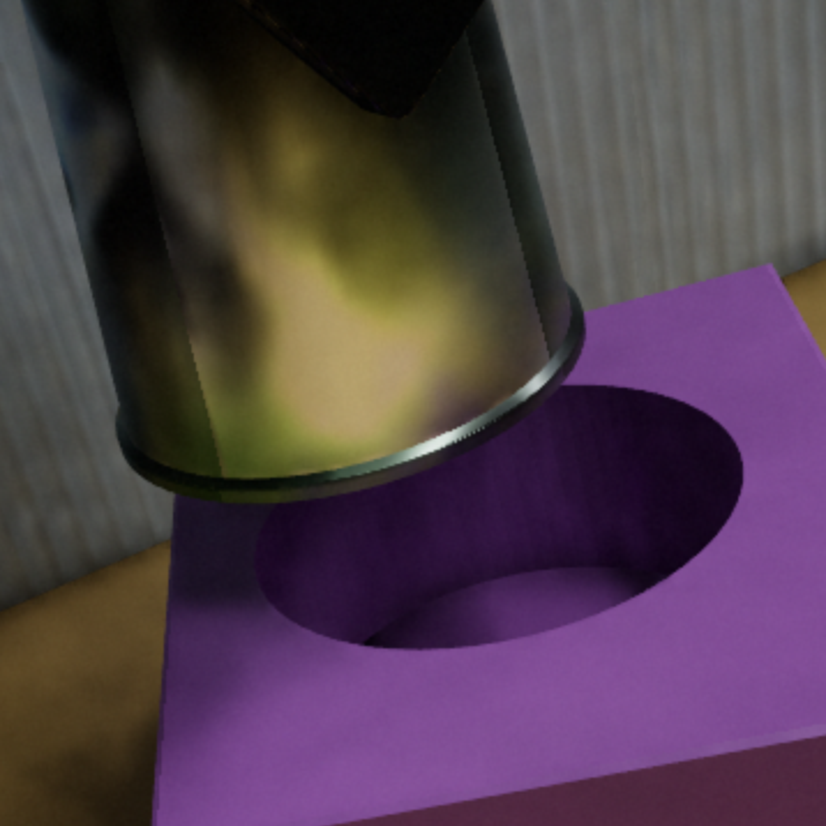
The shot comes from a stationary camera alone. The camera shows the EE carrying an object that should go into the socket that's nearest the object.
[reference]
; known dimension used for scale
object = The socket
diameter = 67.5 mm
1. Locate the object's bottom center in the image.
(342, 374)

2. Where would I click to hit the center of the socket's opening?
(486, 507)

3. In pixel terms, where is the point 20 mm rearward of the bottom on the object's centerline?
(310, 249)

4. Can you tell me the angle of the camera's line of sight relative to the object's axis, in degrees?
63

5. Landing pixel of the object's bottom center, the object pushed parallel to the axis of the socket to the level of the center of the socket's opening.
(376, 499)

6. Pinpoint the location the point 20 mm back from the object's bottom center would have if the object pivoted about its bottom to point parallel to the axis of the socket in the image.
(307, 249)

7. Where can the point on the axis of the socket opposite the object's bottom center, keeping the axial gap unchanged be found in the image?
(454, 376)

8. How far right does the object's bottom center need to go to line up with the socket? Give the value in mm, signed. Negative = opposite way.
14.7

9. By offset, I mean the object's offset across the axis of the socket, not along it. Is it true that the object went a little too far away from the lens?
Yes

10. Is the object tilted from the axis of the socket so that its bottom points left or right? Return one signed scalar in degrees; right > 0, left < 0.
-1

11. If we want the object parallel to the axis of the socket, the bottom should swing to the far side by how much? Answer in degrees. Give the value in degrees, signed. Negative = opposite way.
-1
